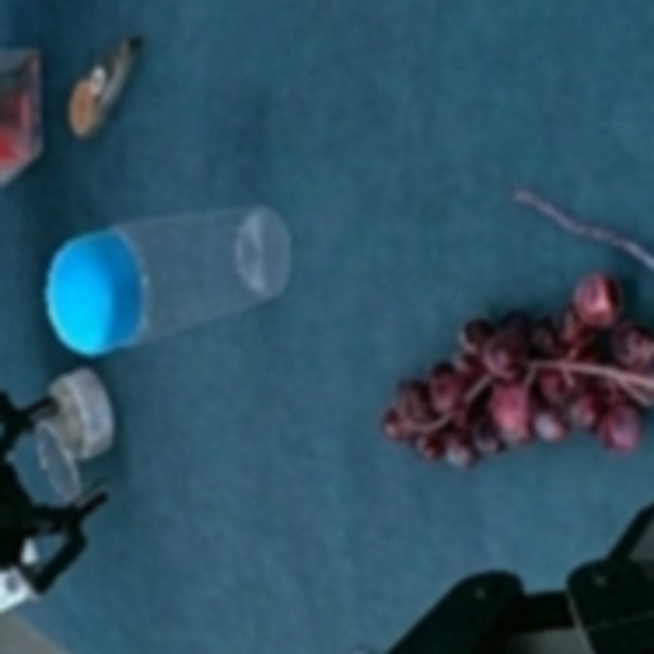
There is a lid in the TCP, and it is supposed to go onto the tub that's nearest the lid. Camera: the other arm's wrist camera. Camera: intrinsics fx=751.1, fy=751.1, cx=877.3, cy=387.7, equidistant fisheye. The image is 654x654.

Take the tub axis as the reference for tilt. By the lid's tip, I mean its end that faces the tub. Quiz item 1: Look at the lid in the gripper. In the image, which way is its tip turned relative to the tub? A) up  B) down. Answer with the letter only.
A

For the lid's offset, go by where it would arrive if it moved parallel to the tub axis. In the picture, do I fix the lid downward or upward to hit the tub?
Fix it upward in the picture.

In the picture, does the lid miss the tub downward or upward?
It misses downward in the picture.

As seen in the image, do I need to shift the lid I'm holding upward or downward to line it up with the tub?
upward
